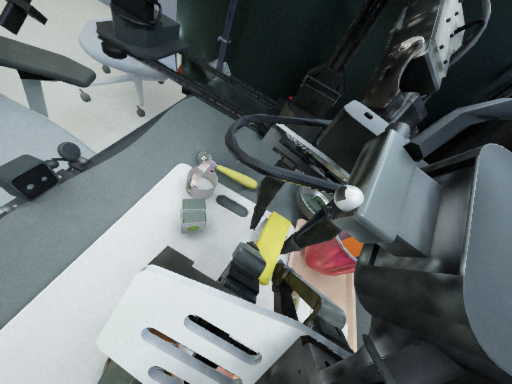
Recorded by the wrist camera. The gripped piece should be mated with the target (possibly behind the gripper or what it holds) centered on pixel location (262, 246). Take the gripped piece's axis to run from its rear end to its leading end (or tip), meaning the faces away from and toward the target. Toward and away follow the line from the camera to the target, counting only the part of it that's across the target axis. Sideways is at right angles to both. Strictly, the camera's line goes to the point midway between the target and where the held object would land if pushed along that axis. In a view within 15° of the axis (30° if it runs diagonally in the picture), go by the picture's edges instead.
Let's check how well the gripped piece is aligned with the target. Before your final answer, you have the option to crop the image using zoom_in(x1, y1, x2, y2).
zoom_in(170, 180, 310, 320)
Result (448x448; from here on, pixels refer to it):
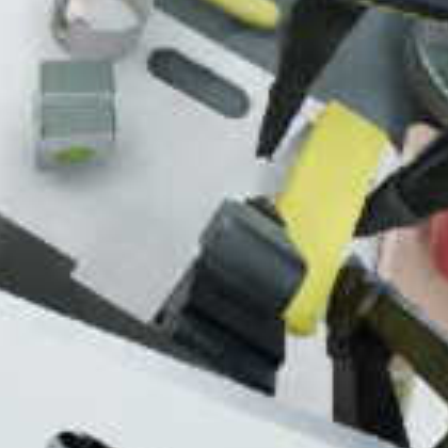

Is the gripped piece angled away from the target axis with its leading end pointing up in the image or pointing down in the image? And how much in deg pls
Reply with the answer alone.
Up, 5 degrees

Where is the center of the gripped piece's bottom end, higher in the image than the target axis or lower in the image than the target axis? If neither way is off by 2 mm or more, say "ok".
Lower

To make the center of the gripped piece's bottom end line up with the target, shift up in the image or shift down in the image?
Up

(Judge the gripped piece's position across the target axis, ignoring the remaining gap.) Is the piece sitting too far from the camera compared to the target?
No

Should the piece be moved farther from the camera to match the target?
Yes

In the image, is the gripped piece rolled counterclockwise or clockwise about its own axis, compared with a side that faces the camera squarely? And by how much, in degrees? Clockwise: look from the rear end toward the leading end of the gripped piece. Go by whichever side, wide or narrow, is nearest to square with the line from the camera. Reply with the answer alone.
Counterclockwise, 33 degrees

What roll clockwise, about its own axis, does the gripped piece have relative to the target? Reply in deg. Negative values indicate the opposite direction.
-13

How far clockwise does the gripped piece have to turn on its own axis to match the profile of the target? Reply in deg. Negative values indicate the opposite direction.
13

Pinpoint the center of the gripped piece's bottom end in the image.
[311, 212]

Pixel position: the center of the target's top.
[297, 212]

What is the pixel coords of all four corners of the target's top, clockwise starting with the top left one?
[309, 117], [382, 182], [281, 334], [194, 249]

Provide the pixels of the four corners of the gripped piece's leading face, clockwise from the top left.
[319, 109], [374, 145], [299, 341], [230, 297]

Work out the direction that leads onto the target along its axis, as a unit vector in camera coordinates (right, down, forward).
[-0.38, 0.55, 0.74]

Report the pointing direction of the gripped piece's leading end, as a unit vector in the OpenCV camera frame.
[-0.40, 0.47, 0.78]

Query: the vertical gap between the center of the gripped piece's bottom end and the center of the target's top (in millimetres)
10.3 mm

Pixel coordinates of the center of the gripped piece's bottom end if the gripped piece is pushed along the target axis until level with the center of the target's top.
[298, 222]

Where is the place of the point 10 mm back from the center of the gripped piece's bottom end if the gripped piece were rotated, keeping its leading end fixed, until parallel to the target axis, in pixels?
[324, 202]
